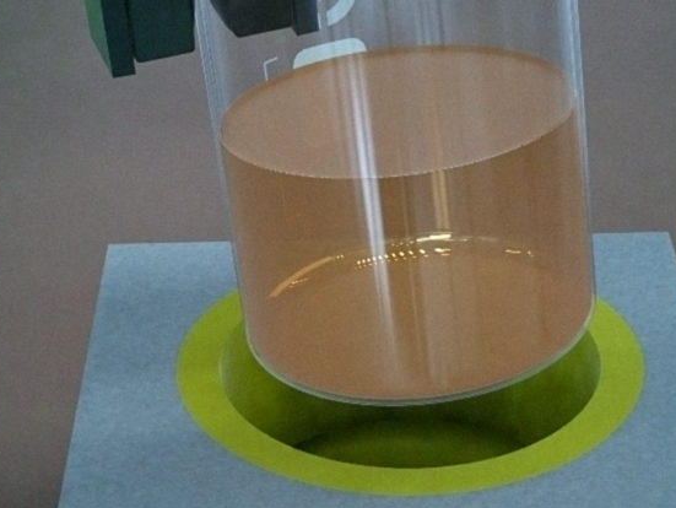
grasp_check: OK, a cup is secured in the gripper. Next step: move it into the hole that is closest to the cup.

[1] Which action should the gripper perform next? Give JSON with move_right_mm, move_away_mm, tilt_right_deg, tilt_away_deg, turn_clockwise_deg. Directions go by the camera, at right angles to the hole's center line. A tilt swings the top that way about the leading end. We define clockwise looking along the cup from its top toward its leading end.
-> {"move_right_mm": -2.5, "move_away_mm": -3.4, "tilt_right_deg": 6, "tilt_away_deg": -4, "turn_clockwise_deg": 0}
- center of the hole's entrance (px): (409, 359)
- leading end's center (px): (421, 328)
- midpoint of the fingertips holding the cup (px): (202, 13)
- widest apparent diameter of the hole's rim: 381 px
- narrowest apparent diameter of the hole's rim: 201 px
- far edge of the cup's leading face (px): (422, 258)
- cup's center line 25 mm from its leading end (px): (409, 213)
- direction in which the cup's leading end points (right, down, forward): [0.11, 0.88, 0.46]
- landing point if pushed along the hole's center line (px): (421, 350)
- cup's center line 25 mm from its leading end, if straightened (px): (421, 216)
